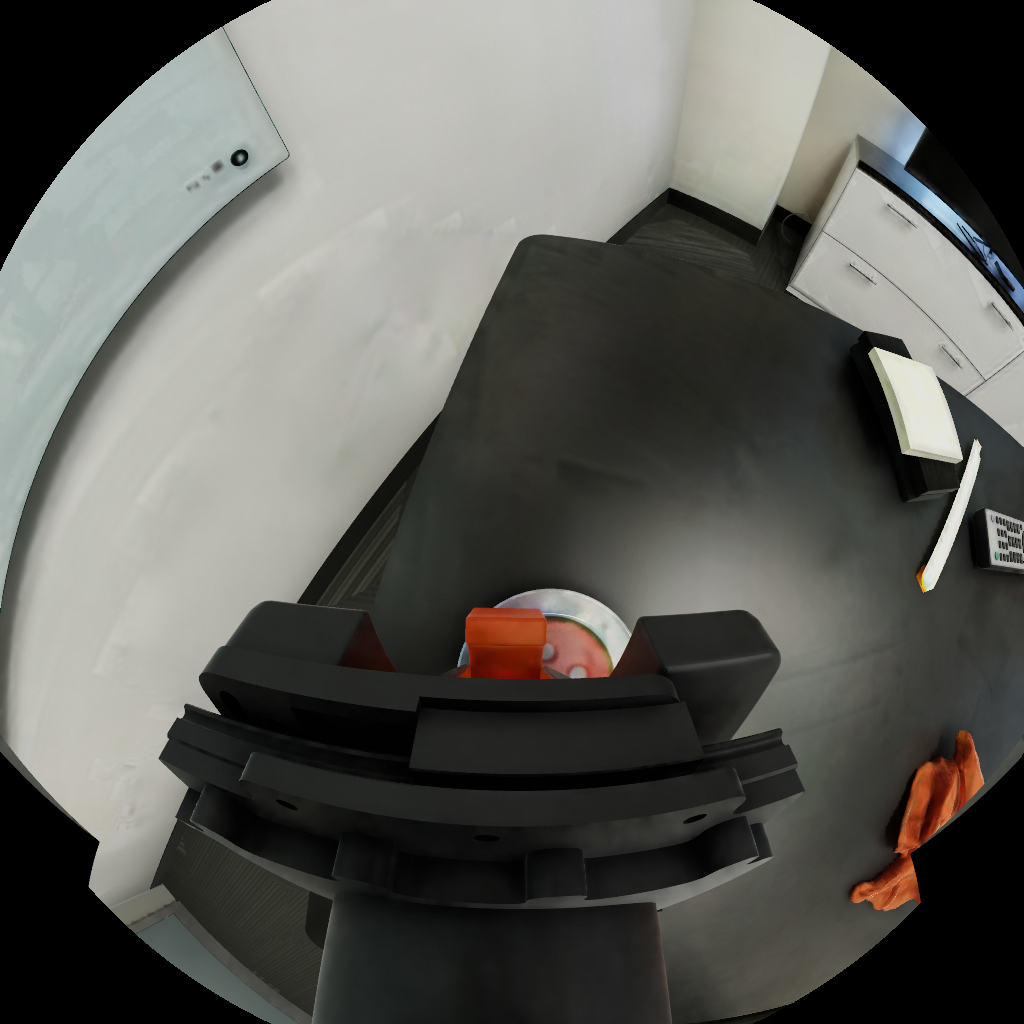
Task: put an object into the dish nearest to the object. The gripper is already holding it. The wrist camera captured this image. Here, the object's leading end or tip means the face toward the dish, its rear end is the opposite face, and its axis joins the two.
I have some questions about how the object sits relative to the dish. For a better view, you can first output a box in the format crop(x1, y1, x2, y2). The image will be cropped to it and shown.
crop(360, 460, 790, 890)
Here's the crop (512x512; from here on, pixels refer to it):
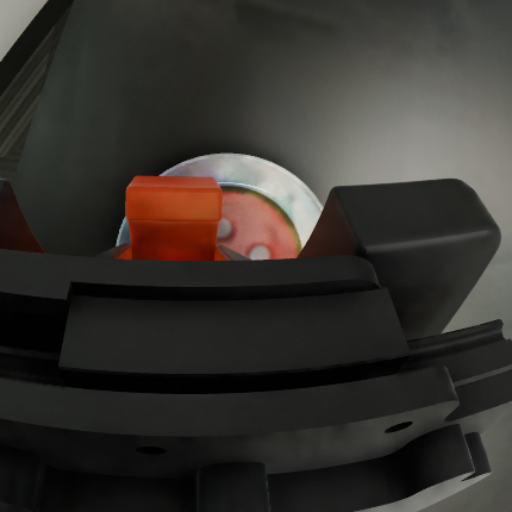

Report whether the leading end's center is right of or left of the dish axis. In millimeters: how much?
19.3 mm left

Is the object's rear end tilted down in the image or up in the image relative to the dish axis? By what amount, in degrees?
8.6° down

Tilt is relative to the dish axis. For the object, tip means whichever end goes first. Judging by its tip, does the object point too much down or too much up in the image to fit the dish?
up

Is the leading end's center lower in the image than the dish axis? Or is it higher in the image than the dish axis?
Higher

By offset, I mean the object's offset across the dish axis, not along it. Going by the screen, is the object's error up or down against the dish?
The error is up on the screen.

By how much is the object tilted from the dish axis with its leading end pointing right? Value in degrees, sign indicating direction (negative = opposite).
-6.6
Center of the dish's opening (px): (225, 264)
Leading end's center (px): (173, 255)
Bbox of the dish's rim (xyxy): [119, 158, 332, 362]

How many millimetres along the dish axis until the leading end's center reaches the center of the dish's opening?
Hard to tell from nearly end-on: about 0 to 17 mm. A side view would settle it.
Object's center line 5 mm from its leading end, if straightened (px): (171, 256)
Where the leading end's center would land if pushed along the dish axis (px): (175, 252)
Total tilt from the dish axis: 10.9°
